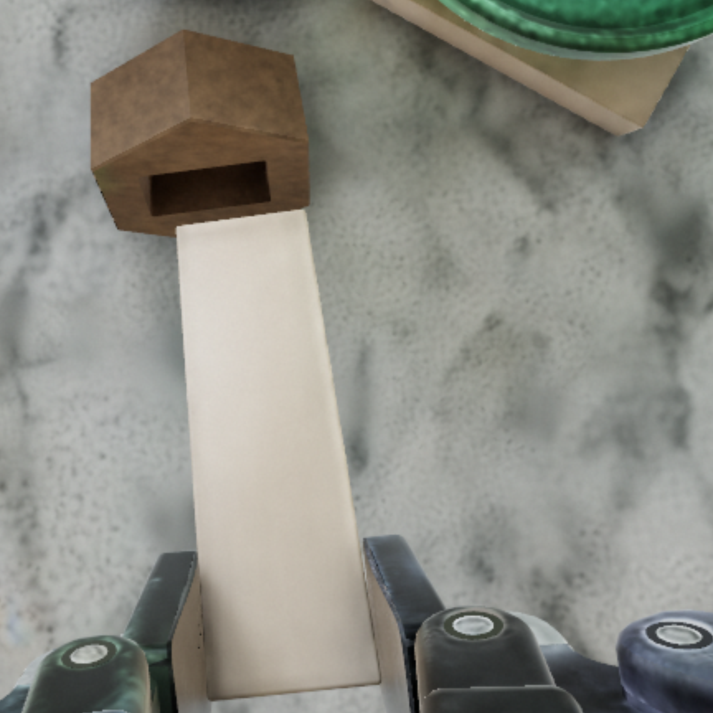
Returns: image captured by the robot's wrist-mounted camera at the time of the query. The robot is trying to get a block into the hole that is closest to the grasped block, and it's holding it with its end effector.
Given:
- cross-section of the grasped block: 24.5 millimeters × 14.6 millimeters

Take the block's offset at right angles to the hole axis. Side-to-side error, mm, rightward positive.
6.5 mm
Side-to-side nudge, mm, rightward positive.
-6.5 mm
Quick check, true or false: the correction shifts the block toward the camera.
False
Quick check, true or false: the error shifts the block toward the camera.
True
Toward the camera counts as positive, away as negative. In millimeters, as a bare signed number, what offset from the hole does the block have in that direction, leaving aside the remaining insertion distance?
8.8
